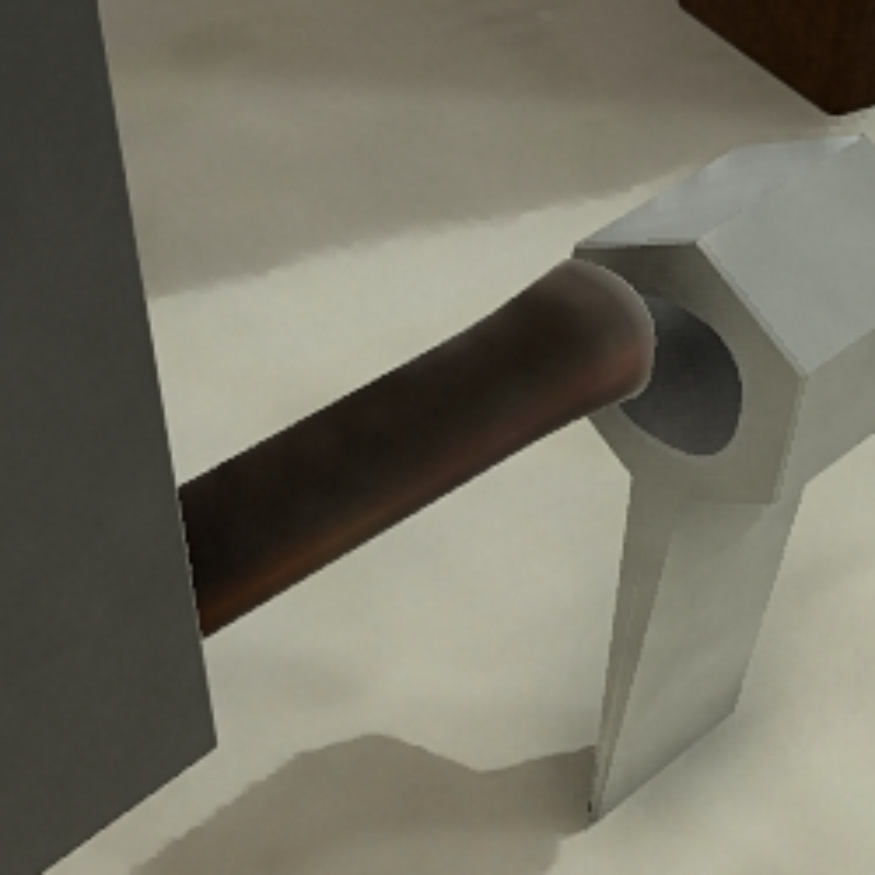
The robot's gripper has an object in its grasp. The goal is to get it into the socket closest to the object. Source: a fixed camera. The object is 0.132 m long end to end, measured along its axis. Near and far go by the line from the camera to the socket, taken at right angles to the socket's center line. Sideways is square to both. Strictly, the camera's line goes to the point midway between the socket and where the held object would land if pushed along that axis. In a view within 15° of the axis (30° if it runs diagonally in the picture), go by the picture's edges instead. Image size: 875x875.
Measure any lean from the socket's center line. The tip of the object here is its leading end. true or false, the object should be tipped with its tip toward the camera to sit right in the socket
false

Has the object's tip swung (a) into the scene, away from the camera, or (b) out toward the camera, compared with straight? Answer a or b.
b

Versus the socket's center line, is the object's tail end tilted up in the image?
yes

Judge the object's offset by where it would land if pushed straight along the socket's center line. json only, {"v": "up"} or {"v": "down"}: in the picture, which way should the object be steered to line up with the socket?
{"v": "down"}

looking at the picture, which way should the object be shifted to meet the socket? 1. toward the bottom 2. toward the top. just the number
1

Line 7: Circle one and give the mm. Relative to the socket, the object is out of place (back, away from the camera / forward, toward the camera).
Forward, toward the camera, 3.4 mm

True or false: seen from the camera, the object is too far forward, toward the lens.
True
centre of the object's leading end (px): (610, 321)
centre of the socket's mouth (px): (670, 376)
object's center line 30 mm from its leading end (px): (322, 486)
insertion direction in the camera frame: [0.72, -0.44, 0.54]
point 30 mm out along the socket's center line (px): (416, 545)
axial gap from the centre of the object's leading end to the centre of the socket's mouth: 5.3 mm
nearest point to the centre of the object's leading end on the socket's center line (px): (629, 403)
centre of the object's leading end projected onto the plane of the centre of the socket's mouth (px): (652, 295)
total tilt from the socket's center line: 4 degrees
